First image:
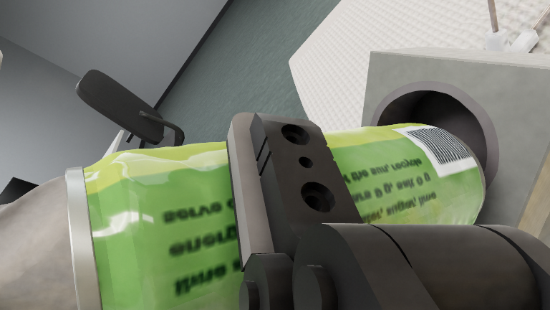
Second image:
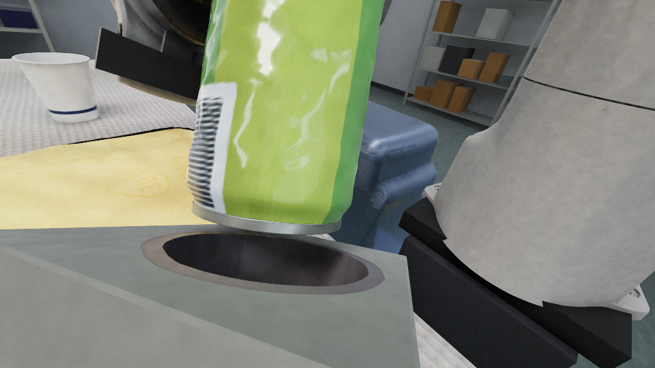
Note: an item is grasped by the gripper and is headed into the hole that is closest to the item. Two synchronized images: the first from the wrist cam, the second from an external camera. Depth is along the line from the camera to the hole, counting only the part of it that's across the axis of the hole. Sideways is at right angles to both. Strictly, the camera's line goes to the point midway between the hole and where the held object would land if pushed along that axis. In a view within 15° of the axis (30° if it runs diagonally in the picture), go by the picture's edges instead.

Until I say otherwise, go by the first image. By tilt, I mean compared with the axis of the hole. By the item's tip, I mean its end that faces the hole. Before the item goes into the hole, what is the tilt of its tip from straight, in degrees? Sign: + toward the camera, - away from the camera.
-4°
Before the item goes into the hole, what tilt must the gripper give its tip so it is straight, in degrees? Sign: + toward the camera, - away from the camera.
+4°
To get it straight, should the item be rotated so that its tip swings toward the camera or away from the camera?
Toward the camera
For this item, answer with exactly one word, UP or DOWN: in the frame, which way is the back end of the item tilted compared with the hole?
UP
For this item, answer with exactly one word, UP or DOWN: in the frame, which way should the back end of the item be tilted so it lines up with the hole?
DOWN
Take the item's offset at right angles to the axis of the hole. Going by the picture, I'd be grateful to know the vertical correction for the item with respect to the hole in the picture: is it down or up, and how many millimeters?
Up, 15 mm
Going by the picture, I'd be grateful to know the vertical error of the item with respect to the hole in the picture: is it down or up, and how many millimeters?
Down, 15 mm
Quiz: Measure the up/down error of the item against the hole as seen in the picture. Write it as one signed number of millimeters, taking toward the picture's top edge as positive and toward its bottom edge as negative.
-15 mm
